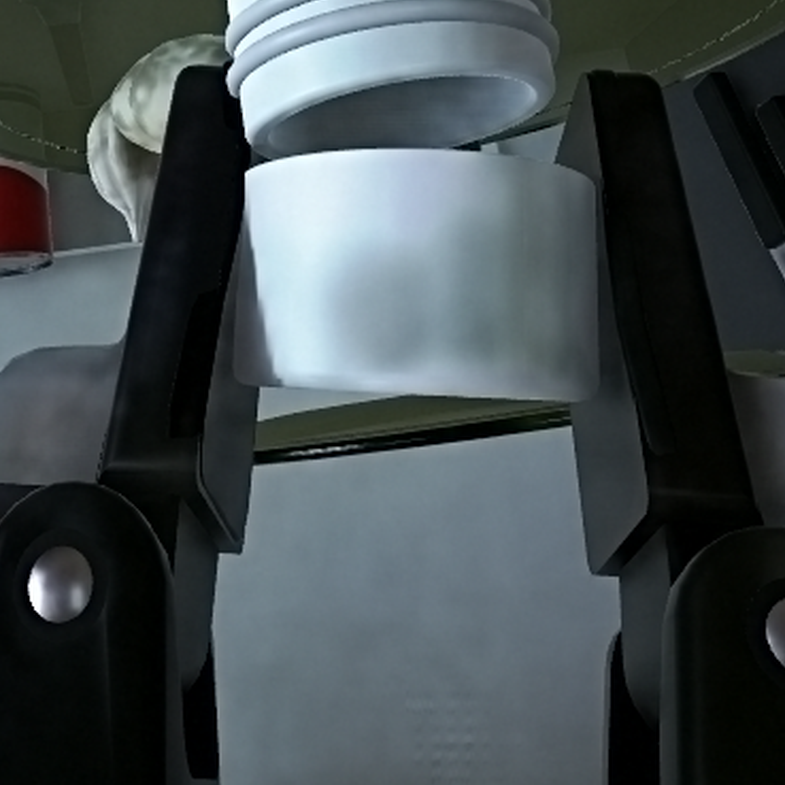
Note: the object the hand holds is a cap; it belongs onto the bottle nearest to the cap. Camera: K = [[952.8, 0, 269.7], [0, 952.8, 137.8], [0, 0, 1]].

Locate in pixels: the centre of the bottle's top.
(400, 125)
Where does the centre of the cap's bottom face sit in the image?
(411, 189)
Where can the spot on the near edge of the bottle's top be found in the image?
(391, 77)
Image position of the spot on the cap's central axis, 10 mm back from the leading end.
(410, 306)
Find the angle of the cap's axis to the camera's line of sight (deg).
79
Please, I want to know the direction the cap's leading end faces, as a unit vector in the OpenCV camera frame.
[0.05, -0.97, 0.25]
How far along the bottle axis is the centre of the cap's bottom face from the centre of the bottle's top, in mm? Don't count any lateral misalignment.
4.6 mm
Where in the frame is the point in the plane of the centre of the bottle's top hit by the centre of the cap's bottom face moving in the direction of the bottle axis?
(402, 138)
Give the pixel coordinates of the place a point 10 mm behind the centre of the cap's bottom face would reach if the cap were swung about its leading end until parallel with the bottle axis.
(433, 305)
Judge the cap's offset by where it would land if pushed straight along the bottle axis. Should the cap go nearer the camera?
Yes
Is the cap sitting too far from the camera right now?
Yes
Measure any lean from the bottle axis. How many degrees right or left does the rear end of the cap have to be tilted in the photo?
11° right.
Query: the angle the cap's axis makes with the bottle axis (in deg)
11
